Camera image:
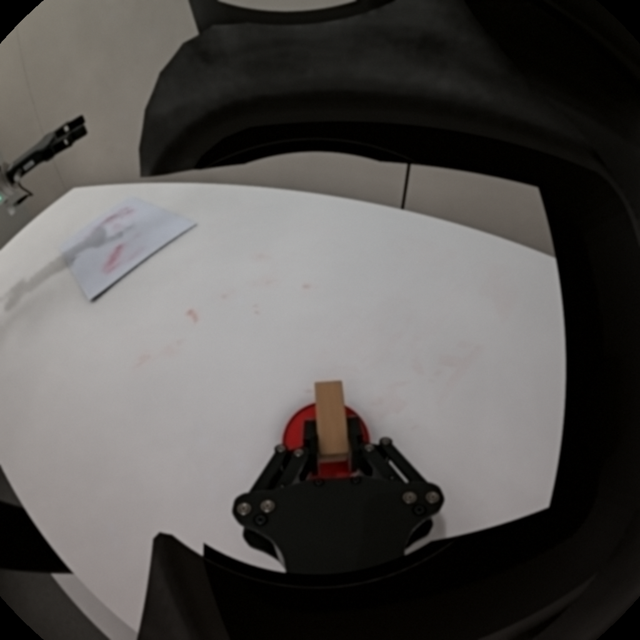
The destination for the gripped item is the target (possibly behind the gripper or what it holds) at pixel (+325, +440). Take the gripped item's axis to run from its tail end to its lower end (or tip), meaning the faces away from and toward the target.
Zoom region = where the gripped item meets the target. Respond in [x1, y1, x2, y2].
[240, 310, 440, 510]
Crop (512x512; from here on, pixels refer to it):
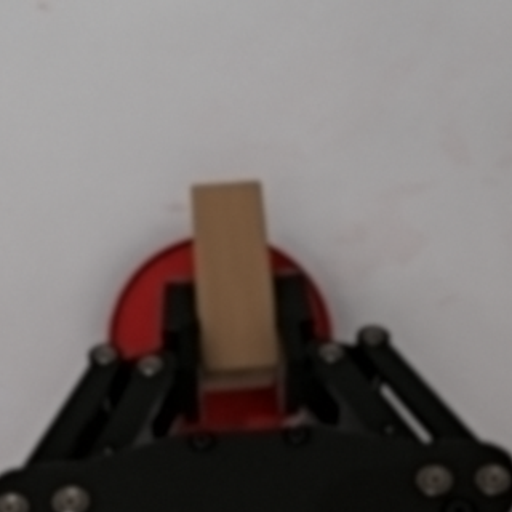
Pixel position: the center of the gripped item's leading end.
x=231, y=304
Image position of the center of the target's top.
x=220, y=334
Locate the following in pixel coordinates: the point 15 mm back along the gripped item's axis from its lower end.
x=232, y=289
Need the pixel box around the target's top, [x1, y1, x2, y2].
[108, 233, 331, 443]
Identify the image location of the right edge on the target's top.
x=332, y=331
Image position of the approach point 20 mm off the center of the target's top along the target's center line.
x=219, y=314
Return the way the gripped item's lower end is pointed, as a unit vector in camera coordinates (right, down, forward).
[0.02, 0.59, 0.80]
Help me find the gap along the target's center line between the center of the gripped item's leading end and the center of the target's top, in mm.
20
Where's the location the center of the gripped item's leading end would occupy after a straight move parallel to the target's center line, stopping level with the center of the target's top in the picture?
x=231, y=325
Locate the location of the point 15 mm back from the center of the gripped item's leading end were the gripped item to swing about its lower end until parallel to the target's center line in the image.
x=232, y=286
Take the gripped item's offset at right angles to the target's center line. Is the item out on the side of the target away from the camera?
Yes
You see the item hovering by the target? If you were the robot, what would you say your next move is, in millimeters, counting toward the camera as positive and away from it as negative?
+3 mm
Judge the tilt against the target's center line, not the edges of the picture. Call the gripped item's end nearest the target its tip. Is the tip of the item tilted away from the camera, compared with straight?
Yes
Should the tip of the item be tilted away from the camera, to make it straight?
No
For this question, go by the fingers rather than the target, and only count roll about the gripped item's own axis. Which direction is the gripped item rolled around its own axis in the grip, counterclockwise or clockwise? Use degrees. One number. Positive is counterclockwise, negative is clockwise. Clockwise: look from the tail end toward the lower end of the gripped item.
1
